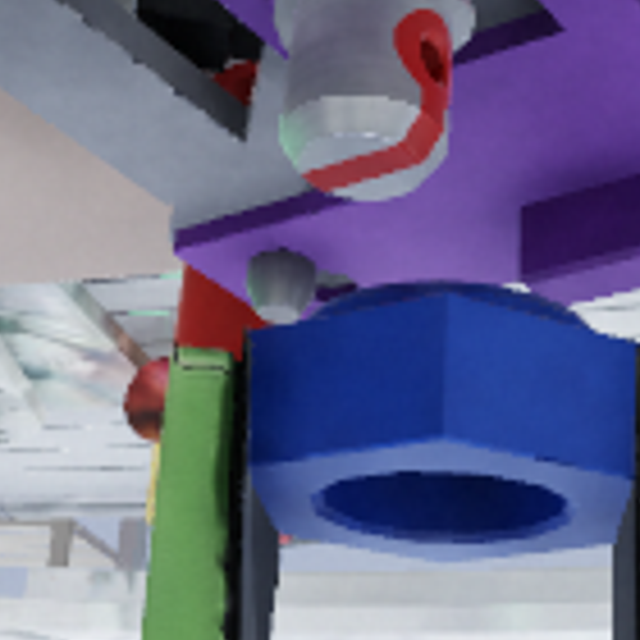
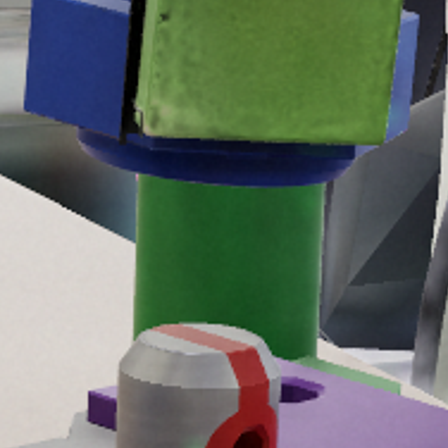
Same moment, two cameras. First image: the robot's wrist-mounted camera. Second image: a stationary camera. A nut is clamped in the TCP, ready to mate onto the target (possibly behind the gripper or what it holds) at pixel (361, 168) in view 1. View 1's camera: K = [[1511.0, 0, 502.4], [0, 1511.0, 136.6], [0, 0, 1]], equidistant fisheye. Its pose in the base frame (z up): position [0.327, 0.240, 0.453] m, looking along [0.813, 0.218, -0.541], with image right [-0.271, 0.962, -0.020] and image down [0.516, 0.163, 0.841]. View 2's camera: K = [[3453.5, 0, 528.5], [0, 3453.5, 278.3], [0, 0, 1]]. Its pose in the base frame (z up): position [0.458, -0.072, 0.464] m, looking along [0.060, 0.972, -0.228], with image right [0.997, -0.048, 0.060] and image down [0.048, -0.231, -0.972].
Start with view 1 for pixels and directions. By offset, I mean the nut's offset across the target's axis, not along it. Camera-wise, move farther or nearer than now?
Nearer
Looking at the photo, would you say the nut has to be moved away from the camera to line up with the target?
No
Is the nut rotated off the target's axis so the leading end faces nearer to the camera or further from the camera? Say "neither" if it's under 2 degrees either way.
nearer
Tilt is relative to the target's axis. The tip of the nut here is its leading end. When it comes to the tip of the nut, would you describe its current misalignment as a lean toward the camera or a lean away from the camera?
Toward
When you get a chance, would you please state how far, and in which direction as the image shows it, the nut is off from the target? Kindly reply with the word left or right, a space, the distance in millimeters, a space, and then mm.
right 9.0 mm
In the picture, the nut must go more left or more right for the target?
More left
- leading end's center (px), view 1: (449, 338)
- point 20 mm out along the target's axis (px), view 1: (346, 364)
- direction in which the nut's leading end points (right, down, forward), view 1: [0.02, -0.87, 0.50]
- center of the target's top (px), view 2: (200, 337)
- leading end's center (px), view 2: (214, 160)
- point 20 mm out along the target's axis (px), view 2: (208, 137)
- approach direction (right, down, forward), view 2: [-0.06, 0.97, 0.23]
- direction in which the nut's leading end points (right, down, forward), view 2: [-0.11, 0.97, 0.21]
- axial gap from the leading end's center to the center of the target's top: 0.0160 m
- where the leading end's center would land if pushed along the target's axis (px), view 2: (208, 315)
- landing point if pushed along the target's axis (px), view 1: (455, 186)
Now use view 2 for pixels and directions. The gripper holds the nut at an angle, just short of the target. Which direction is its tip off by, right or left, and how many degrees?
Left, 3 degrees
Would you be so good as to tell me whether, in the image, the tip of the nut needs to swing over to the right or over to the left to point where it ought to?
It needs to swing 3° over to the right.
